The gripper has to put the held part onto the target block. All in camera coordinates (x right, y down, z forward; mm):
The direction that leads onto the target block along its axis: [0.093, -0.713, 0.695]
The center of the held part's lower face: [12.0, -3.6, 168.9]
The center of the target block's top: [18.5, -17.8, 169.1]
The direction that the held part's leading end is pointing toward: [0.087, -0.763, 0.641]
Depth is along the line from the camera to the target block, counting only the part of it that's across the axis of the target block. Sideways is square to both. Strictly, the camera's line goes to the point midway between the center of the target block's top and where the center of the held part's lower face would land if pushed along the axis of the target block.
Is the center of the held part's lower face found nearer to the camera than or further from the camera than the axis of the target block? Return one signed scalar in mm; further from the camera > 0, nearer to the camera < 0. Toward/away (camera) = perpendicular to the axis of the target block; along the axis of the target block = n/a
9.5
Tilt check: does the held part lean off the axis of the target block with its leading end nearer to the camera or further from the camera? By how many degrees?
Nearer, 4°
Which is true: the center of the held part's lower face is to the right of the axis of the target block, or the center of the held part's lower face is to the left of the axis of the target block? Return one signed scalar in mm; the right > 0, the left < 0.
-5.8
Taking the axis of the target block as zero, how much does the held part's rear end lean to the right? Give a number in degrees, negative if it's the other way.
0
